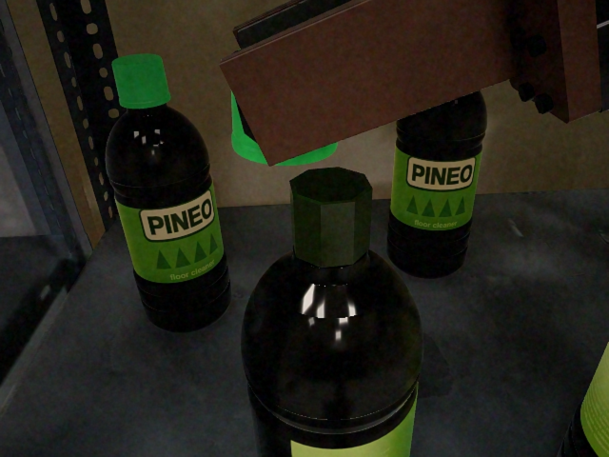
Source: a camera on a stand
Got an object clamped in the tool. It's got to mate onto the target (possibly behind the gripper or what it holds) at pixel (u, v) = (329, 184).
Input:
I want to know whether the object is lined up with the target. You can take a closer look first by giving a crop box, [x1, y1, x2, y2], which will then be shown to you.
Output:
[190, 40, 430, 280]
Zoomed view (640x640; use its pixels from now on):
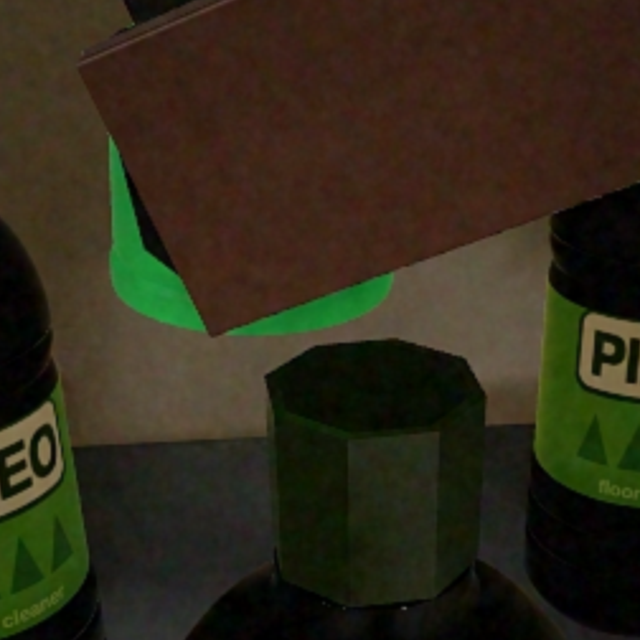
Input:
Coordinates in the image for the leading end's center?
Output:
(252, 277)
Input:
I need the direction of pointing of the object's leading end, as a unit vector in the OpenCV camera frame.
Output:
[-0.02, 0.84, 0.54]
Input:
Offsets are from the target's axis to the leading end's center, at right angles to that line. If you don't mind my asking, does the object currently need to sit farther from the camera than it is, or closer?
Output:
closer
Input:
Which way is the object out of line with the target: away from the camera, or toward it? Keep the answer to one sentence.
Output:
It is out of line away from the camera.
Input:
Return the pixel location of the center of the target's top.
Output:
(371, 385)
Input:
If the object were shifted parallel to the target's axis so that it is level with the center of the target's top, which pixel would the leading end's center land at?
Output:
(258, 371)
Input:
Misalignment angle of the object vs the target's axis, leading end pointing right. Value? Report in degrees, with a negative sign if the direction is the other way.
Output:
-3
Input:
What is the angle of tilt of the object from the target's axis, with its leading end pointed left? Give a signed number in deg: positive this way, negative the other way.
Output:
+3
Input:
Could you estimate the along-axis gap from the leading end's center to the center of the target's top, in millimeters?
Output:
11.4
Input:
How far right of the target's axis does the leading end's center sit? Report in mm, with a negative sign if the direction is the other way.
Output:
-12.6
